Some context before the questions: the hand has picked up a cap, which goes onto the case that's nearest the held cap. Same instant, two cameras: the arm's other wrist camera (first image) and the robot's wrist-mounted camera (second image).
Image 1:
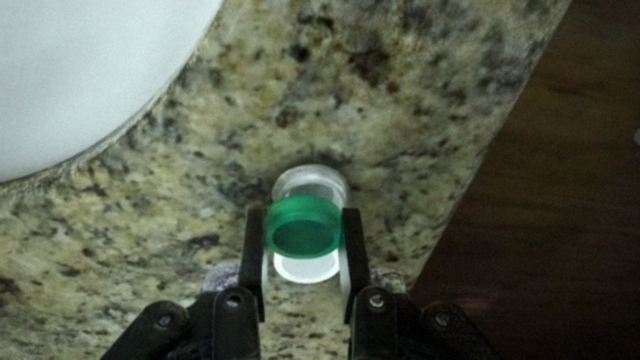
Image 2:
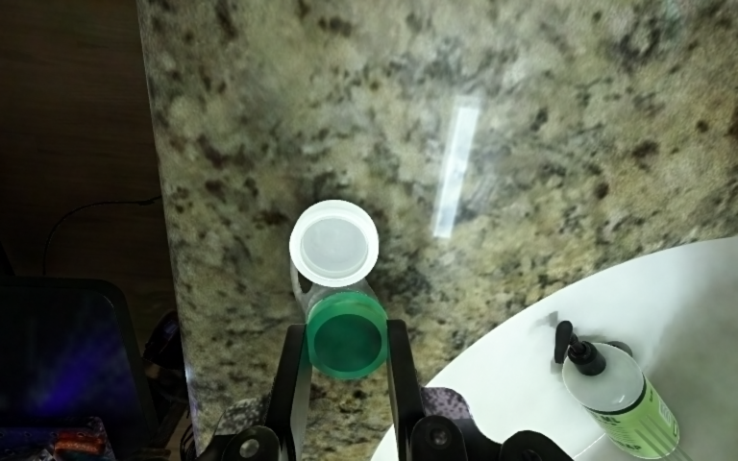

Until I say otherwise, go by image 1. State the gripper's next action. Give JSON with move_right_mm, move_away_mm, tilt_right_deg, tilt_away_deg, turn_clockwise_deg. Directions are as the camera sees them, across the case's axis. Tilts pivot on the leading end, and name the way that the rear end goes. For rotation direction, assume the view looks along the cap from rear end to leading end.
{"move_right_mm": 3.7, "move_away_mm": -1.1, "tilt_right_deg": 2, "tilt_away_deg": -6, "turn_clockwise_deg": 0}
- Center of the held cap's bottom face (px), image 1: x=303, y=219
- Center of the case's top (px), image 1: x=312, y=206
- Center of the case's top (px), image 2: x=339, y=321
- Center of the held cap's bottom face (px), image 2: x=348, y=328
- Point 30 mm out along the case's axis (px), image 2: x=334, y=386
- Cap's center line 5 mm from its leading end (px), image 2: x=348, y=336
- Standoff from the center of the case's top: 0.006 m
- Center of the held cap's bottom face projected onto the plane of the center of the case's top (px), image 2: x=348, y=318
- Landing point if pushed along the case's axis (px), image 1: x=303, y=208

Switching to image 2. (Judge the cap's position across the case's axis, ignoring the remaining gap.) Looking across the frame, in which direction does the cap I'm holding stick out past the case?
To the right.

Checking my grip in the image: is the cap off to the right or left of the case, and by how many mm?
Right, 3 mm
